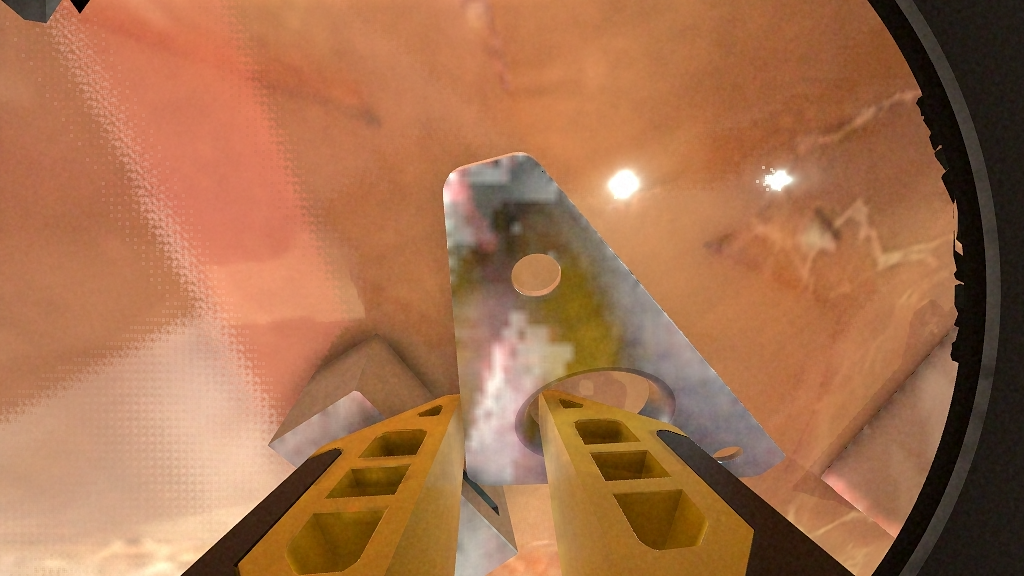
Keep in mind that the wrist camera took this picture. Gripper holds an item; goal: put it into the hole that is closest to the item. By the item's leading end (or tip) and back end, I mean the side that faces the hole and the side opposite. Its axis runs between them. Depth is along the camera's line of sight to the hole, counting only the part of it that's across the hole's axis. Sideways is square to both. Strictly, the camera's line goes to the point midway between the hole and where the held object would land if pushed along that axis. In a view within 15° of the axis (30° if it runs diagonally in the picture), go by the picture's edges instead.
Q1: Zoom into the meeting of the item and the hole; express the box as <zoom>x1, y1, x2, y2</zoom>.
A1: <zoom>400, 186, 790, 576</zoom>
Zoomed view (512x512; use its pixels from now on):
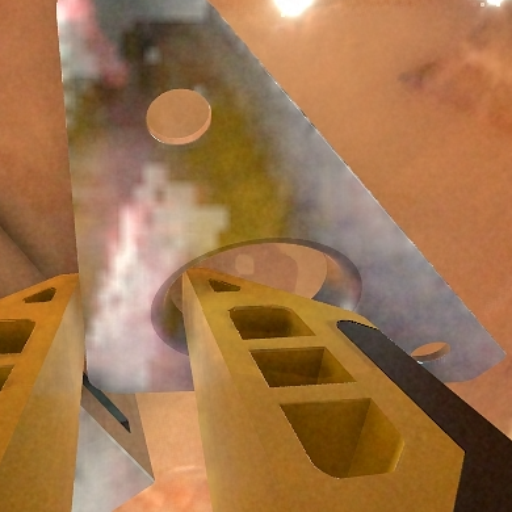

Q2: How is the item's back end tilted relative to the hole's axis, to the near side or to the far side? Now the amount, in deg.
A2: near side, 24°

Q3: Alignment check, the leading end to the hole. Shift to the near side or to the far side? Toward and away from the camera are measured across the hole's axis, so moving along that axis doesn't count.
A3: far side

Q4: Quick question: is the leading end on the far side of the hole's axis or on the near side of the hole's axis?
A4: near side

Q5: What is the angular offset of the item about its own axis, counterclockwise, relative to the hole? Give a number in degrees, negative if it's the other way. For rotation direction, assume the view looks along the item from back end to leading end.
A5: +7
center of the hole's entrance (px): (95,391)
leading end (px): (99,386)
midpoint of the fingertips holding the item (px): (134,290)
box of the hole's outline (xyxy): [57, 344, 131, 434]
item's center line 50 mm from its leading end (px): (263,301)
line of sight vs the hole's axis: 70°
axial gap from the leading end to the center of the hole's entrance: 3.3 mm
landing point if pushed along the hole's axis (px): (88,393)
